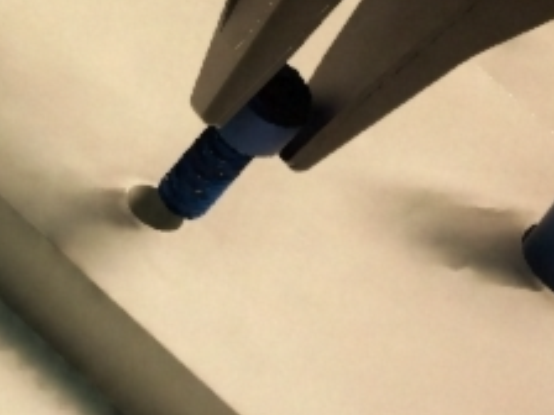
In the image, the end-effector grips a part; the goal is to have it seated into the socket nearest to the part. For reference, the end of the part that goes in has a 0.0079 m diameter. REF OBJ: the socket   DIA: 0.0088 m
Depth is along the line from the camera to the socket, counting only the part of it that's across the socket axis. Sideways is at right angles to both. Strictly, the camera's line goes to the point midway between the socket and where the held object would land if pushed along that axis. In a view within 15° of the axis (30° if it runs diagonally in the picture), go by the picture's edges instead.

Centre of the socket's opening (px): (155, 207)
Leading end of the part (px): (181, 198)
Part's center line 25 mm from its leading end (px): (265, 101)
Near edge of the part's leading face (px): (170, 214)
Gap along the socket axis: 3.3 mm
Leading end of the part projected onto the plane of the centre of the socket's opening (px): (171, 214)
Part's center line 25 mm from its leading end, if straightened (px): (263, 78)

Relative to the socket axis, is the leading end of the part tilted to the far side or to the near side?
Far side

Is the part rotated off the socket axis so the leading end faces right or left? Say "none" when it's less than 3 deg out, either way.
Left

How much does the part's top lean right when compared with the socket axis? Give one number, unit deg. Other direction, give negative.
5
